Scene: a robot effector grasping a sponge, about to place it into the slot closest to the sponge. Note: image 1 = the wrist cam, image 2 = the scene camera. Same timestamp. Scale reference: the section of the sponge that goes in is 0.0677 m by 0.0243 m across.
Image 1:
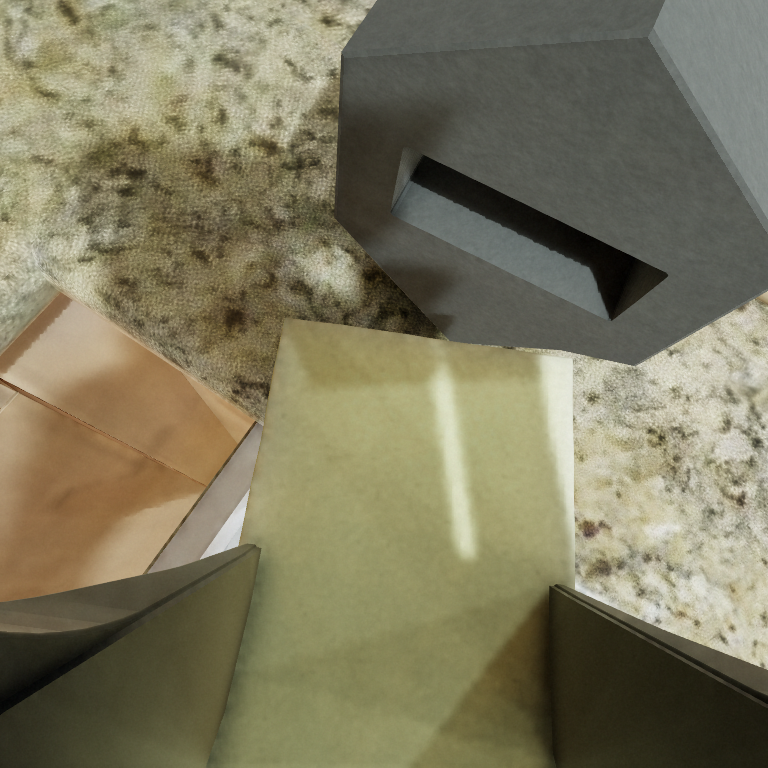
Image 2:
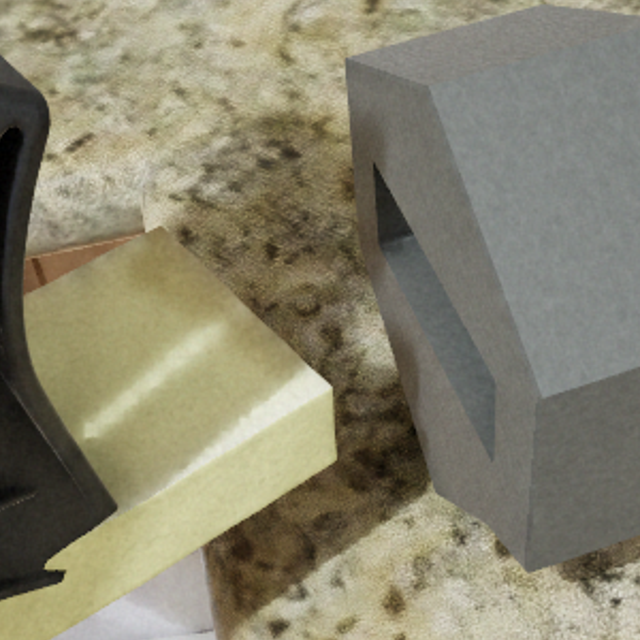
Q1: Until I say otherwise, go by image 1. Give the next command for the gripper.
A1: Tilt the sponge's back end 19° to the left and 3° further from the camera, pivoting on its leading end. Turn it 3° clockwise, as seen from its back end. Move the sponge 8.7 mm to the right. Then slide it straight in.
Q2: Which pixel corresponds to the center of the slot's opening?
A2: (516, 241)
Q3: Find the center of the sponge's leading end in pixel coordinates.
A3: (423, 356)
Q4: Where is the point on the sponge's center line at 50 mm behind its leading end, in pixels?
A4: (401, 566)
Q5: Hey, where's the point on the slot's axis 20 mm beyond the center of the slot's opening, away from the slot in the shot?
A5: (488, 300)
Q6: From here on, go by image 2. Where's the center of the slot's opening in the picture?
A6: (430, 306)
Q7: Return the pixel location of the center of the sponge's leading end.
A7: (247, 337)
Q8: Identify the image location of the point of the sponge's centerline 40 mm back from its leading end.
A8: (93, 422)
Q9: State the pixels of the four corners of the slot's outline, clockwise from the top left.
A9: (372, 159), (496, 383), (493, 465), (378, 245)
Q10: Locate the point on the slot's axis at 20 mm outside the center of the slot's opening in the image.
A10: (347, 331)
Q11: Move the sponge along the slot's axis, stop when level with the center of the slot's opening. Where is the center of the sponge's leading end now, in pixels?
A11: (416, 285)
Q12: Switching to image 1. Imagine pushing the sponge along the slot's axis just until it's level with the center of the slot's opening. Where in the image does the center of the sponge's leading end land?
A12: (485, 230)
